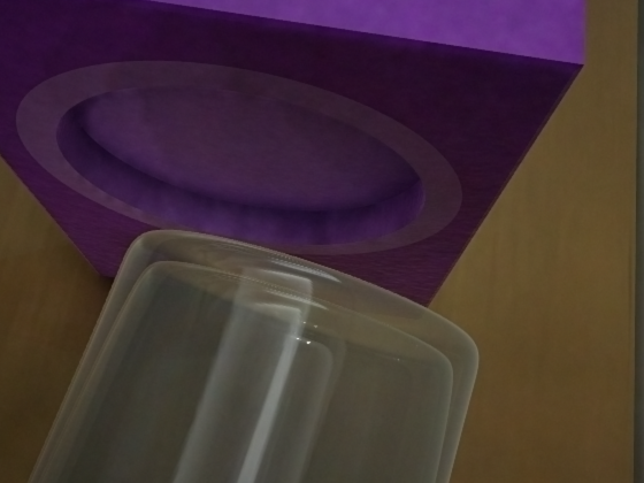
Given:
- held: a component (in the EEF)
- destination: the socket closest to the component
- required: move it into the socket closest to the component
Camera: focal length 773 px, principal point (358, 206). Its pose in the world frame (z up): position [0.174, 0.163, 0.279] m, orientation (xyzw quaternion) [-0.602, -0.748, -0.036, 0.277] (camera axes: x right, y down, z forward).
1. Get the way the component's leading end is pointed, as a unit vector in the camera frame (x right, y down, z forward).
[0.30, -0.92, 0.26]
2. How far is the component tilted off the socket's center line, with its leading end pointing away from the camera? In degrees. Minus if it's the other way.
-8
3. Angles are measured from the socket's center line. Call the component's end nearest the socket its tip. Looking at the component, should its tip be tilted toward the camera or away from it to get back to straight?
away
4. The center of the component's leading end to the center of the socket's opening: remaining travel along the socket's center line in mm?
23 mm
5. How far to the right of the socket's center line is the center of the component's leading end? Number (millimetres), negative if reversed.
19
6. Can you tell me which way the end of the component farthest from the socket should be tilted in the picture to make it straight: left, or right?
Right
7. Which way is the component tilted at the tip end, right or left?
Right
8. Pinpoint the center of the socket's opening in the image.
(244, 182)
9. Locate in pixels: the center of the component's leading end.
(310, 288)
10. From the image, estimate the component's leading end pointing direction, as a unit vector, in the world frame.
[-0.98, 0.12, 0.18]
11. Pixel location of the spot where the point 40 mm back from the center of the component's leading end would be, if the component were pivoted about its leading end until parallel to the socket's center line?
(281, 480)
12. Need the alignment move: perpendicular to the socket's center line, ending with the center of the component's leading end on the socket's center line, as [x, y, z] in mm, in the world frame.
[0.0, -17.3, -7.0]
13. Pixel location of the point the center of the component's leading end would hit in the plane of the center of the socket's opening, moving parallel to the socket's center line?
(324, 194)
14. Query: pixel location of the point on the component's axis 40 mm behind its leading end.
(248, 472)
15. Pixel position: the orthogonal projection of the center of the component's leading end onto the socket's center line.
(225, 276)
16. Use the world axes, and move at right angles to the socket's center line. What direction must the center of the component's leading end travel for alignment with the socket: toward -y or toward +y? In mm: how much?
-y, 17 mm
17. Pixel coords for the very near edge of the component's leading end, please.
(322, 259)
